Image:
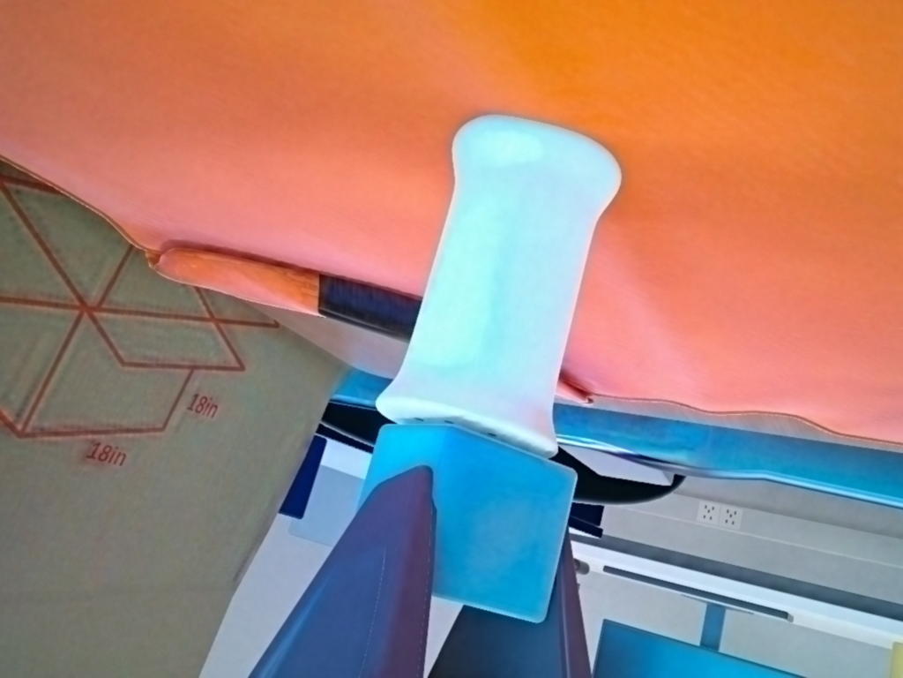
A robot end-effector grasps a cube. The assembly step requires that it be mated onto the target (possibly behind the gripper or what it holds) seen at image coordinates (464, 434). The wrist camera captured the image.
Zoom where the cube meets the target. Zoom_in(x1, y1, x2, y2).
zoom_in(300, 328, 650, 678)
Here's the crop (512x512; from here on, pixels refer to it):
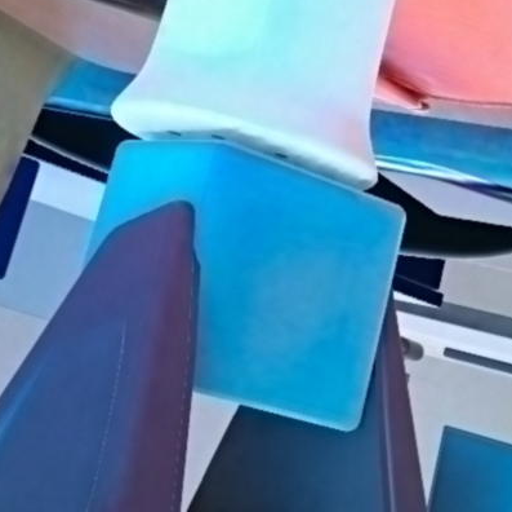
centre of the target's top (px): (240, 155)
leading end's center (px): (259, 171)
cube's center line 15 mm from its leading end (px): (222, 311)
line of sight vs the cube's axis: 82°
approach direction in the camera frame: [0.26, -0.93, 0.26]
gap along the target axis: 1.1 mm
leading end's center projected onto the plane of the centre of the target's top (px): (262, 161)
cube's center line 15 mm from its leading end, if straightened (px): (222, 311)
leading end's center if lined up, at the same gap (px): (237, 165)
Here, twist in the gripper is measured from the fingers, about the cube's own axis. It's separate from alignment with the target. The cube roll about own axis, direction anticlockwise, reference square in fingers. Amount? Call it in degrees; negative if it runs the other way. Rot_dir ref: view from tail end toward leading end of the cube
5
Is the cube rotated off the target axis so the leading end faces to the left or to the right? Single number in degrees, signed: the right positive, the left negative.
0
